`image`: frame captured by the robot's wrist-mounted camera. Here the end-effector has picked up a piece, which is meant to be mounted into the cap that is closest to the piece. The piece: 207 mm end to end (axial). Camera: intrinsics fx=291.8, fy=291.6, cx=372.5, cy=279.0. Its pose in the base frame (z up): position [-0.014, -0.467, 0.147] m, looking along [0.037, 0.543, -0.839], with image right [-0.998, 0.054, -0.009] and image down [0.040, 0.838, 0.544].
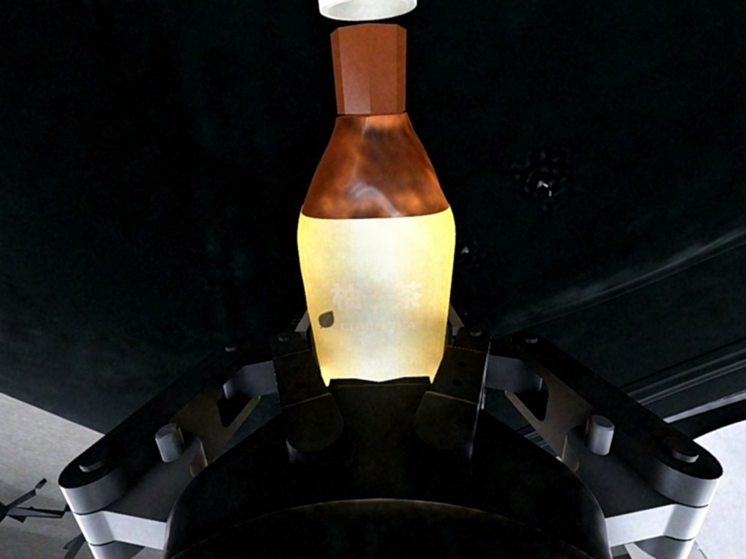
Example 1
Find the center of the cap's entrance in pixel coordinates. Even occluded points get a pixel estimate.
(367, 9)
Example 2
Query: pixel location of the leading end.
(368, 31)
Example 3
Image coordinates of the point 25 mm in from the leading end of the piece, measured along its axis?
(371, 123)
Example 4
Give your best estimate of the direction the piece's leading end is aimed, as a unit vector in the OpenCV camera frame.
[-0.04, -0.85, -0.52]
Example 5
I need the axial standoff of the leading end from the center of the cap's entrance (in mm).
5.3
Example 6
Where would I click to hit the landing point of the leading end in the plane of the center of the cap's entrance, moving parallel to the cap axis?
(367, 8)
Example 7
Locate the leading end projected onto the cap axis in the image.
(369, 32)
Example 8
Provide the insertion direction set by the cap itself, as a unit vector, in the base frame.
[0.00, -1.00, -0.01]
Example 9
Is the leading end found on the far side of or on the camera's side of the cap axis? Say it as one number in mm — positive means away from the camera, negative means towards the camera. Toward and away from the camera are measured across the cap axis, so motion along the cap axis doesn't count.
-1.5
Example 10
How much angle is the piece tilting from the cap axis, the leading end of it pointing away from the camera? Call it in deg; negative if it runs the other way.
1
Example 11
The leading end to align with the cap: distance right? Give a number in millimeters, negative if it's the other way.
0.2
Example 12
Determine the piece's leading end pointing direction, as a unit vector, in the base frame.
[-0.01, -1.00, -0.03]
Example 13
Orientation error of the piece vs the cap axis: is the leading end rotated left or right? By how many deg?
1° right
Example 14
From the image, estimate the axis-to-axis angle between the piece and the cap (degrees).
1
